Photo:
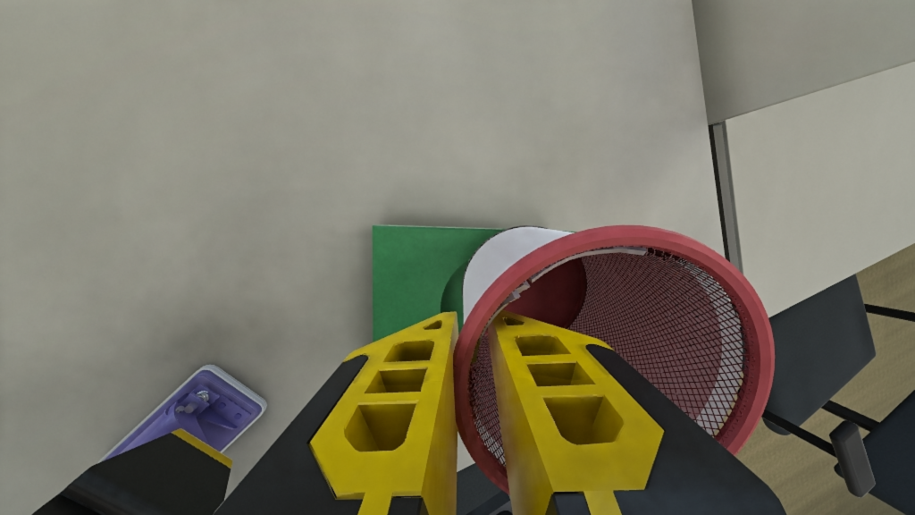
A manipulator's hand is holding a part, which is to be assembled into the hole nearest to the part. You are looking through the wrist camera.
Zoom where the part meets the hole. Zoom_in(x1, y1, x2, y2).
zoom_in(400, 100, 670, 370)
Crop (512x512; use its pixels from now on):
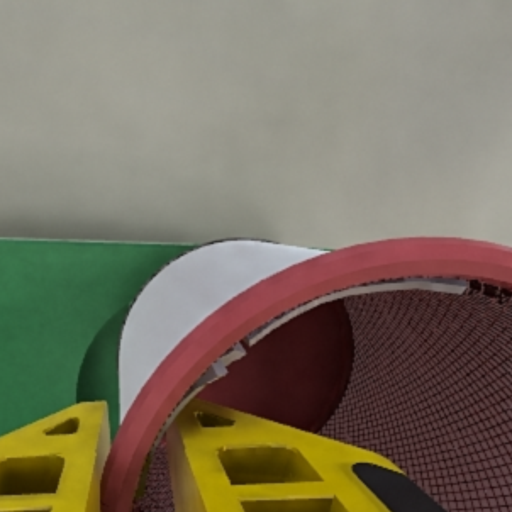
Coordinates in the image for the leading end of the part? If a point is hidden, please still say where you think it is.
(235,356)
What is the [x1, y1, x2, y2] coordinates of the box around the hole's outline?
[76, 286, 277, 492]
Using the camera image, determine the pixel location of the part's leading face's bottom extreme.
(230,465)
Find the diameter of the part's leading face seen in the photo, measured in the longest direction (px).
239 px
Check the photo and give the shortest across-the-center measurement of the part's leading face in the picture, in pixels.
223 px
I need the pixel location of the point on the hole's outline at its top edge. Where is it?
(183,285)
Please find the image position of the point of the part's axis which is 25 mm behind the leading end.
(257,381)
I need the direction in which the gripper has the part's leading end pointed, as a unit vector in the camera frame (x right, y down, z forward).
[-0.01, -0.18, 0.98]
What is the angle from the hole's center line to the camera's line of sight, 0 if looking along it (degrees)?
27°
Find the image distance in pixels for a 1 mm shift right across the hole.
2.4
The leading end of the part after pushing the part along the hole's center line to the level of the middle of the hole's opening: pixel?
(200,337)
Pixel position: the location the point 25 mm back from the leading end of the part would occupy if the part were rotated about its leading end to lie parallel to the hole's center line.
(273,377)
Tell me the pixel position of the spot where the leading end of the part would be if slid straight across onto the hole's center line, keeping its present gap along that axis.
(212,419)
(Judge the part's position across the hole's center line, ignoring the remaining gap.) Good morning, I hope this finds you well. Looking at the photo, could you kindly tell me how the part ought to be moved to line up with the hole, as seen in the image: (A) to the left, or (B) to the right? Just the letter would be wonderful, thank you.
A
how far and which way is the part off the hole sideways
7 mm right
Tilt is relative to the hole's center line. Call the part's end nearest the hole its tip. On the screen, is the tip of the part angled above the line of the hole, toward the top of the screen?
Yes
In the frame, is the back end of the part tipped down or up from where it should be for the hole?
down
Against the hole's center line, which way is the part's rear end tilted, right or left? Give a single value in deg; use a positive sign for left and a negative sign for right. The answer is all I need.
11
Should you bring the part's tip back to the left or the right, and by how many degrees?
The left, 11°
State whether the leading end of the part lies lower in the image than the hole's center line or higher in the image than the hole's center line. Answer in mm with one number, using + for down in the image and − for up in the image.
-22
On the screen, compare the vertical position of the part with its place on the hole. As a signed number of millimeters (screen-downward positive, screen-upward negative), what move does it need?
+22 mm
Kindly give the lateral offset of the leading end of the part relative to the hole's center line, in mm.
23 mm
